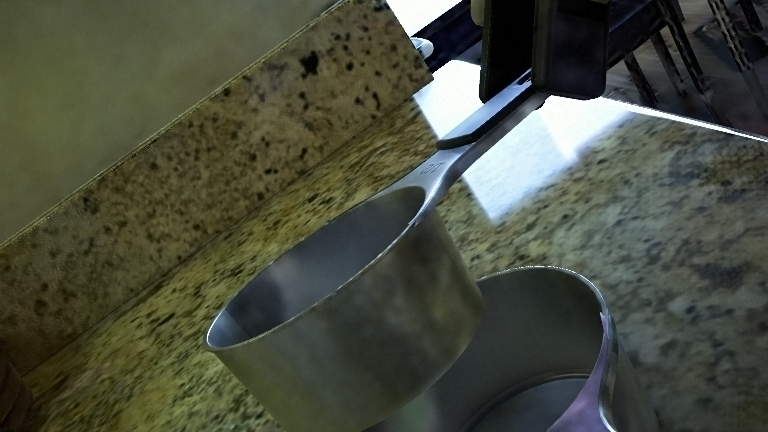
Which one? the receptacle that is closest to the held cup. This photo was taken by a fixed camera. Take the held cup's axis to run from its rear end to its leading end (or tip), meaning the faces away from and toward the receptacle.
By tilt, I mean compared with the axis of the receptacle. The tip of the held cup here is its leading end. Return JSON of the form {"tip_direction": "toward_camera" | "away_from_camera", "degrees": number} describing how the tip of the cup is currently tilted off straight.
{"tip_direction": "toward_camera", "degrees": 8}
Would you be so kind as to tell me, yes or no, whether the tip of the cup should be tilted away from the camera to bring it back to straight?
Yes
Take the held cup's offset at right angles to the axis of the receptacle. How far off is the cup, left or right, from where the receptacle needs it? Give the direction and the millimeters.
18.0 mm left
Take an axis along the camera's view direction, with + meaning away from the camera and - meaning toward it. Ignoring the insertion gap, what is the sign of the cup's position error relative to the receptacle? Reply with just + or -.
-
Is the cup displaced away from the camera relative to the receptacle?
No
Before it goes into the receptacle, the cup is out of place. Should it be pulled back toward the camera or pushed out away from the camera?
Pushed out
